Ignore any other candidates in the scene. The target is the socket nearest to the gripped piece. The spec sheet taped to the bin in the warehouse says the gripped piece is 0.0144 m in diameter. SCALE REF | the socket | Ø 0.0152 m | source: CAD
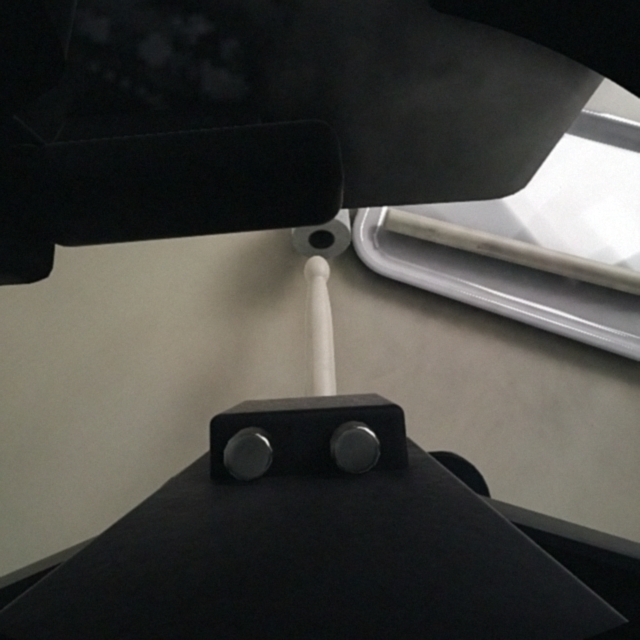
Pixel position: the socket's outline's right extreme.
(334, 239)
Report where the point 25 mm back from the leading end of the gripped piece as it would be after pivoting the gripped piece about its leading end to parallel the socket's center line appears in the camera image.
(317, 293)
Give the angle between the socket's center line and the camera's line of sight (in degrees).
45
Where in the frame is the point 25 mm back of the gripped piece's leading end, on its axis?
(317, 293)
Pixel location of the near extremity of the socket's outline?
(321, 230)
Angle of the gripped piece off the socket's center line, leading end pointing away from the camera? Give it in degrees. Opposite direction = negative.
0
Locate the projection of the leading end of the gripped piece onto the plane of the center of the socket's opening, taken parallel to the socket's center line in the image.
(315, 240)
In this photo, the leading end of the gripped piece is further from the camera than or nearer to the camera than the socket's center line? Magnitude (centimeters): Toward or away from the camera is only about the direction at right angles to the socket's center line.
0.02 cm further
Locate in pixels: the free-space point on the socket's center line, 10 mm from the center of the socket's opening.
(322, 252)
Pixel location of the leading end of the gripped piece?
(316, 258)
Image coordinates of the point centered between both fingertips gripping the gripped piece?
(323, 479)
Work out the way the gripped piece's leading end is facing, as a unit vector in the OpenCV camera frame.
[-0.03, -0.86, 0.50]
